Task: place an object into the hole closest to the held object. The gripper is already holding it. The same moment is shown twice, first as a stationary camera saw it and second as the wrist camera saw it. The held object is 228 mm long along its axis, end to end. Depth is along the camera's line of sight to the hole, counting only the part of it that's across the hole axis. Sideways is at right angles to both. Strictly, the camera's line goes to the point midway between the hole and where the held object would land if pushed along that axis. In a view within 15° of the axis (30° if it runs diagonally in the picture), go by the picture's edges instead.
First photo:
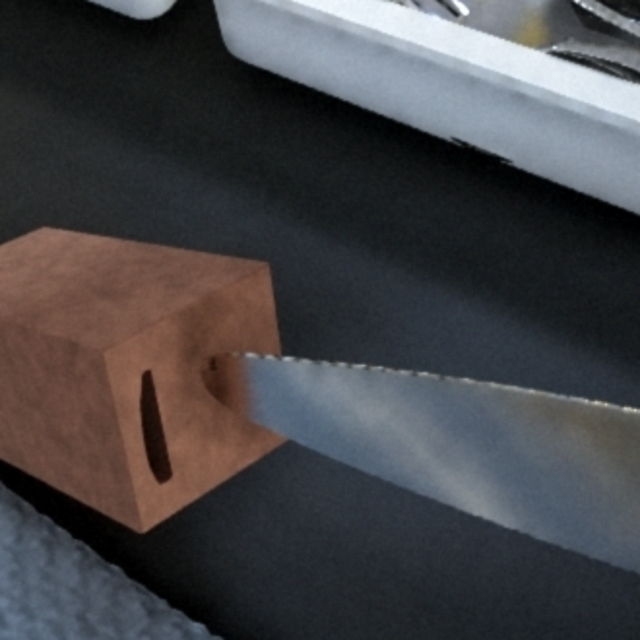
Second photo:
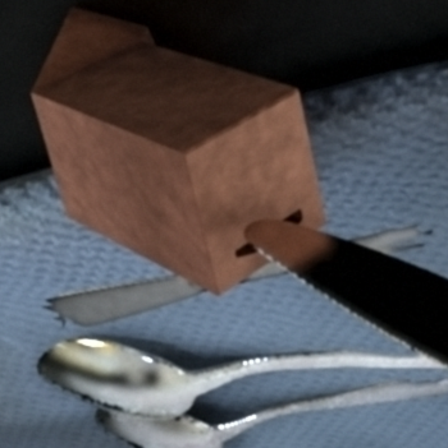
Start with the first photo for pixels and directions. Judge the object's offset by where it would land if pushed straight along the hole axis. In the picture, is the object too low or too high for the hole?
It's too high in the picture.
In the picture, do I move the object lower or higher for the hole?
Move it lower in the picture.
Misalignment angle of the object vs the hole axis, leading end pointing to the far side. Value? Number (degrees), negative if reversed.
1
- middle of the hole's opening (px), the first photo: (152, 429)
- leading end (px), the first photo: (201, 373)
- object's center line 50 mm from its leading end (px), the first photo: (542, 476)
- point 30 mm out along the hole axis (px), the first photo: (316, 494)
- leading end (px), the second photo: (250, 224)
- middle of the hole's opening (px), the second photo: (270, 236)
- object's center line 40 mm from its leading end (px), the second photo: (385, 290)
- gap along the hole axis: 0.4 cm
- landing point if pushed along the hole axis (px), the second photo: (239, 220)
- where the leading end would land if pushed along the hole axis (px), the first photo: (184, 368)
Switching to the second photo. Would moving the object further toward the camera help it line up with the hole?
No
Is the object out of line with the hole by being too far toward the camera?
Yes
